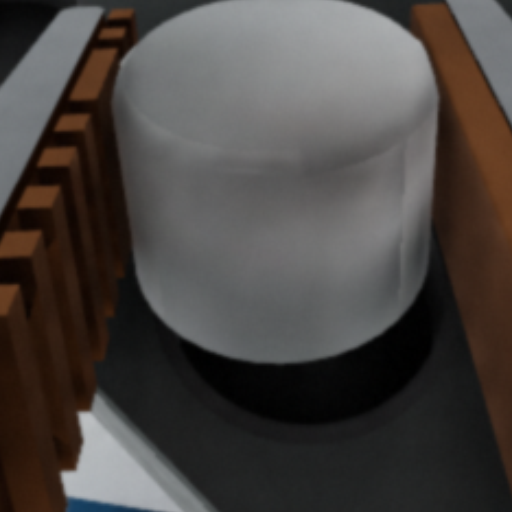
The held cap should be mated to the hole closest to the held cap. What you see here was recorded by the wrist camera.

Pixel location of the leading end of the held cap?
(281, 238)
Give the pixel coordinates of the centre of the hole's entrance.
(304, 272)
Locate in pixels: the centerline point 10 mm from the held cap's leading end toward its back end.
(277, 147)
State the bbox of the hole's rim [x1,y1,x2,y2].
[166, 155, 445, 423]
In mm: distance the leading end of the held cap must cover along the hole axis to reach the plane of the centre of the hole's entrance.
8.1 mm
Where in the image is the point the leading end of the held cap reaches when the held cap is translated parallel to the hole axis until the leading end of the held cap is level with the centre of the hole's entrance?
(283, 279)
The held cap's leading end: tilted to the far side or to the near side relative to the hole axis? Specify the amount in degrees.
19° to the near side
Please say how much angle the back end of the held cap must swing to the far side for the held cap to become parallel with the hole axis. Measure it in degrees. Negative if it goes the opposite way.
-19
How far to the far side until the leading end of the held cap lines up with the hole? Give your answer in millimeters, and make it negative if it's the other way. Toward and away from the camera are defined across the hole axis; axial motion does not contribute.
+0.6
